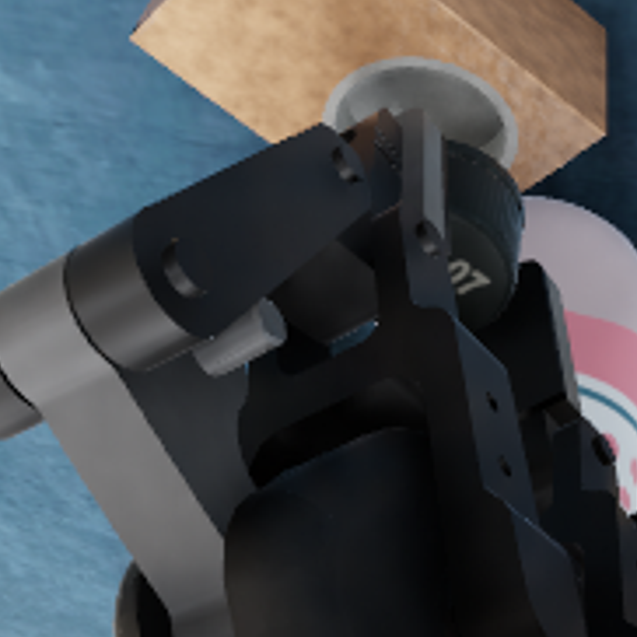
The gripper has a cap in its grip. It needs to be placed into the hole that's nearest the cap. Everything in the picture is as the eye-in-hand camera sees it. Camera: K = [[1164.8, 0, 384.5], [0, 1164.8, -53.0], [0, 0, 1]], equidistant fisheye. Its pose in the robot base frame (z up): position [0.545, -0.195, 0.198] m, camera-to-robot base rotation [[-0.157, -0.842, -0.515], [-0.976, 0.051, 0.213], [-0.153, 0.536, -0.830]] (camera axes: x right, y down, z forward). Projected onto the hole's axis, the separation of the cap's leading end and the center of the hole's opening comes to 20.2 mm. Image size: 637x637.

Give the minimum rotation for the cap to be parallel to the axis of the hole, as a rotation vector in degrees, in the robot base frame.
[-2, -8, 0]
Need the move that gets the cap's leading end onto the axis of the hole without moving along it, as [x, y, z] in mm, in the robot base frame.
[0.2, 5.9, 0.0]
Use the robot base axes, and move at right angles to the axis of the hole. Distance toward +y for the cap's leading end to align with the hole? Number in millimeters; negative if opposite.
5.9
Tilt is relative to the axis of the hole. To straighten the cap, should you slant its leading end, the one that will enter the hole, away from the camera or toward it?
toward
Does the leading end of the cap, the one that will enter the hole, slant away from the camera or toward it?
away
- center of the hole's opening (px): (419,134)
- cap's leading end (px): (437,210)
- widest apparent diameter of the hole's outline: 173 px
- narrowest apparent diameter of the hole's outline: 127 px
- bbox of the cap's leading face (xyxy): [351, 137, 525, 277]
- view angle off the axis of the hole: 42°
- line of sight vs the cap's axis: 37°
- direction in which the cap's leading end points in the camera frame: [0.15, -0.41, 0.90]
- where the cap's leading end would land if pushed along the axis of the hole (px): (450,134)
